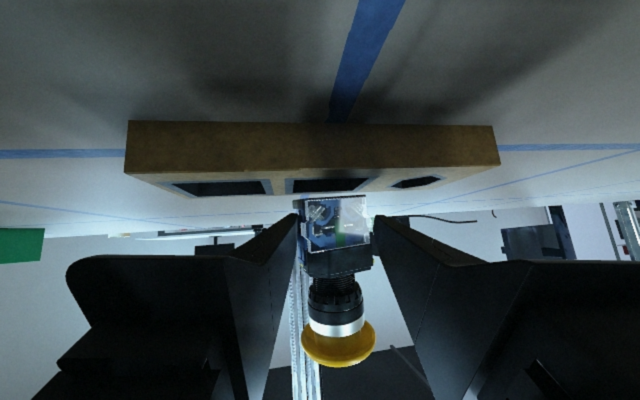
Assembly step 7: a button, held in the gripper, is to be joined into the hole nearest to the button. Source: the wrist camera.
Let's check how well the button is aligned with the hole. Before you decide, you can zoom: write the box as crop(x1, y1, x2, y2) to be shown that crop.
crop(130, 60, 470, 400)
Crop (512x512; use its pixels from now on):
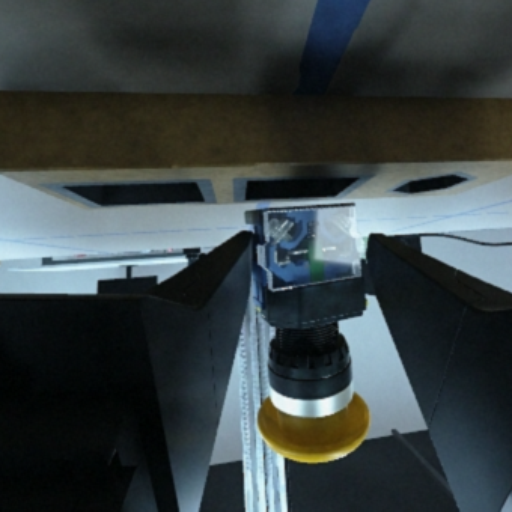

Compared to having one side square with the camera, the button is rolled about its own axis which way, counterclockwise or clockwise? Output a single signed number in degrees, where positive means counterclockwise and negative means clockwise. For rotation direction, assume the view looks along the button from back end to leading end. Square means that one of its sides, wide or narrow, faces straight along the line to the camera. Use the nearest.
-23

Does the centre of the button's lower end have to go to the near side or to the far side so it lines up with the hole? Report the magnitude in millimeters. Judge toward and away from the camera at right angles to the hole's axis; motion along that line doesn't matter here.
Unclear from this view: probably between 2 mm to the near side and 8 mm to the far side. I'd look again from closer, or from another side.

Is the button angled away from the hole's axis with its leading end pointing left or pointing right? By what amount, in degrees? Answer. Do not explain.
Right, 1°

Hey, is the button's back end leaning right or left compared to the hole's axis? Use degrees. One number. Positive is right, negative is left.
-1

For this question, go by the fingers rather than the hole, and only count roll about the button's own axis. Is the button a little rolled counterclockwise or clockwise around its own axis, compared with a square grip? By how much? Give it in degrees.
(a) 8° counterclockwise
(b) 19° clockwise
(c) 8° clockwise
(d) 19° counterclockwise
b

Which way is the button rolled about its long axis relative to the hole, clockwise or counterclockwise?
Clockwise

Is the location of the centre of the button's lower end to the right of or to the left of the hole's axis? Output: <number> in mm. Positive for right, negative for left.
-1

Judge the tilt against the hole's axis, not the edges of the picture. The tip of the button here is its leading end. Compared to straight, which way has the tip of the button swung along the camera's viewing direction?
Toward the camera
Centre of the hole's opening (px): (297, 189)
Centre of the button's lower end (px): (297, 206)
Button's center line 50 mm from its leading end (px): (307, 349)
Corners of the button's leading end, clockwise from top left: (241, 211), (262, 208), (358, 202), (322, 205)
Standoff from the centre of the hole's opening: 6 mm
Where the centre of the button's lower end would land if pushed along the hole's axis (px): (295, 190)
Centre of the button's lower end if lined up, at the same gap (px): (298, 206)
